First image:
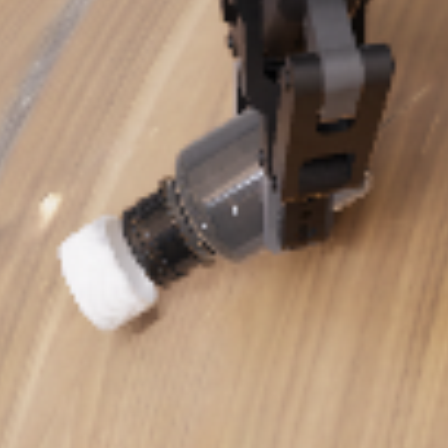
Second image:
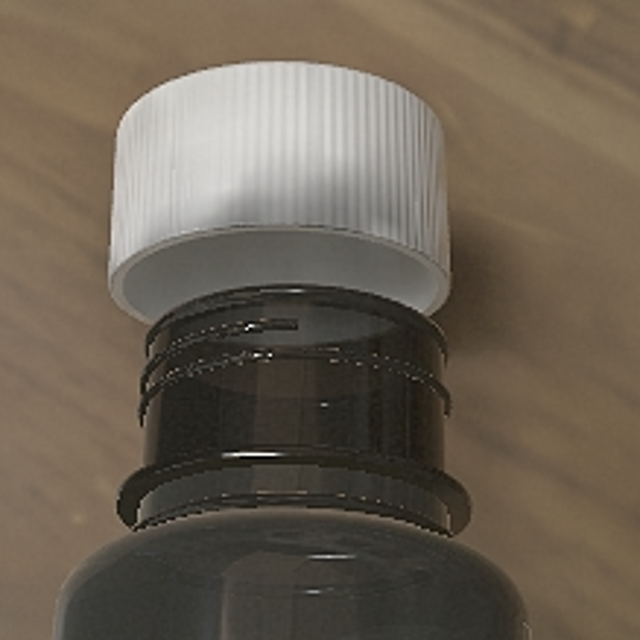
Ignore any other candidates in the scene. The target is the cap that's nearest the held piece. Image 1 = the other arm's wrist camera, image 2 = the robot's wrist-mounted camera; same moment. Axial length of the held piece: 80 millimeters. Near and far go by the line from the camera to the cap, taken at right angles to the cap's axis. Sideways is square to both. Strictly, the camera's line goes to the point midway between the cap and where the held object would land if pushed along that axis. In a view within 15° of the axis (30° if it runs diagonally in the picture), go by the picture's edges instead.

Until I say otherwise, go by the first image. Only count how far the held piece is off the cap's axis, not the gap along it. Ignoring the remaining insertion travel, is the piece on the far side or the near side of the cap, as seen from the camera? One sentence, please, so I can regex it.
It is on the far side.
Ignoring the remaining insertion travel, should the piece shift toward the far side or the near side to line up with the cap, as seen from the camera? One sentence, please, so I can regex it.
It should shift toward the near side.
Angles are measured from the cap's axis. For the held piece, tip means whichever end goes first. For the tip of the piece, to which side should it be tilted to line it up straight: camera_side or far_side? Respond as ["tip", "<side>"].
["tip", "camera_side"]
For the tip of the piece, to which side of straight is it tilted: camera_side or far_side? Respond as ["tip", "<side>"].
["tip", "far_side"]
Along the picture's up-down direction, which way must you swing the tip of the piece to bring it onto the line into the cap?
Upward
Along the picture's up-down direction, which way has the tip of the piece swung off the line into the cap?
Downward
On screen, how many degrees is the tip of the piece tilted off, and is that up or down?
2°, down
